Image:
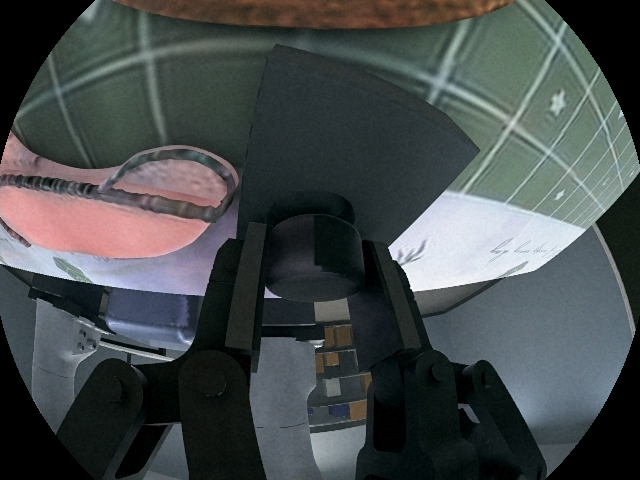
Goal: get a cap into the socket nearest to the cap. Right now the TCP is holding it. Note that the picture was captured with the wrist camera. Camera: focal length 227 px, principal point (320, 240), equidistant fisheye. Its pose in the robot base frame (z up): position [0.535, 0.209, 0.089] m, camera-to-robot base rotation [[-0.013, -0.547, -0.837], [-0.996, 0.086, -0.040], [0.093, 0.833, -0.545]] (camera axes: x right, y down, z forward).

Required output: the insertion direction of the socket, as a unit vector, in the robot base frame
[0.00, 0.00, -1.00]
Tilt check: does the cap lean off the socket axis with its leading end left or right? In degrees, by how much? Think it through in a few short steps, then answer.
Leading end at (314, 239)
10 mm back along its center line: (314, 267)
If it were straight, that would be at (316, 266)
The difference has a component of 2.5 px left
At about 3.29 px/mm, that's 2.5 / 3.29 = 0.8 mm
Its back end leans asin(0.8 / 10) = 5° that way, so its leading end points right
=> Right, 5°
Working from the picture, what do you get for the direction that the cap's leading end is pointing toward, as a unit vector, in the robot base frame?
[0.03, -0.08, -1.00]
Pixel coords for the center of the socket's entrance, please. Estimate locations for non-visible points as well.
(310, 222)
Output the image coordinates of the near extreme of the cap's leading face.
(311, 210)
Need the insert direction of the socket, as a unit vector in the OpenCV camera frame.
[-0.09, -0.83, 0.55]
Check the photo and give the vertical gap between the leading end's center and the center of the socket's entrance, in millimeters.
6.6 mm
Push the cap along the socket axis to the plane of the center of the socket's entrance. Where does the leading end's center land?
(312, 223)
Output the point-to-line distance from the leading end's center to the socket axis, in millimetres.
0.8 mm
